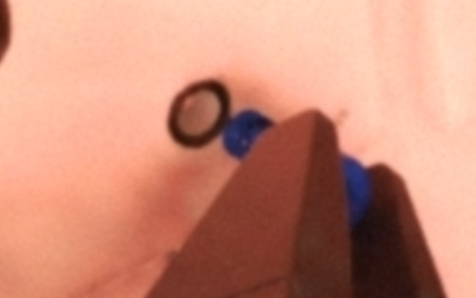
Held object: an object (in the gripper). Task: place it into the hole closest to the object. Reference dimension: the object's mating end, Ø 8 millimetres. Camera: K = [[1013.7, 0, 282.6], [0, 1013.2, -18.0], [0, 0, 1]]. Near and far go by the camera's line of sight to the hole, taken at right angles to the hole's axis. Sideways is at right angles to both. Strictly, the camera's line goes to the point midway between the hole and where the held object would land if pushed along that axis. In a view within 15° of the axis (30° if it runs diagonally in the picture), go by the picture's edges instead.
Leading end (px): [243, 132]
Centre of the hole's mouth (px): [199, 114]
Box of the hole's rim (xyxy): [177, 90, 221, 137]
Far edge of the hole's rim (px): [215, 126]
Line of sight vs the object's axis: 33.5 degrees
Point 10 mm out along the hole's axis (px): [227, 136]
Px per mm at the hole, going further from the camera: 4.5
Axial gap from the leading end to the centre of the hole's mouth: 18.8 mm
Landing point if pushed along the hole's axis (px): [190, 89]

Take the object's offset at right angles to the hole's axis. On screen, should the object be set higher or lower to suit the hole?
lower

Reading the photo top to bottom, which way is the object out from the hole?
Toward the top

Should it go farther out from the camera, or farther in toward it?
Farther out from the camera, 5.0 mm.

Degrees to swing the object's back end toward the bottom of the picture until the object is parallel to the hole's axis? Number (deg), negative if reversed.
0.7

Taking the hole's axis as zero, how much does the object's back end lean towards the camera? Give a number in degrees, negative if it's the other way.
6.1
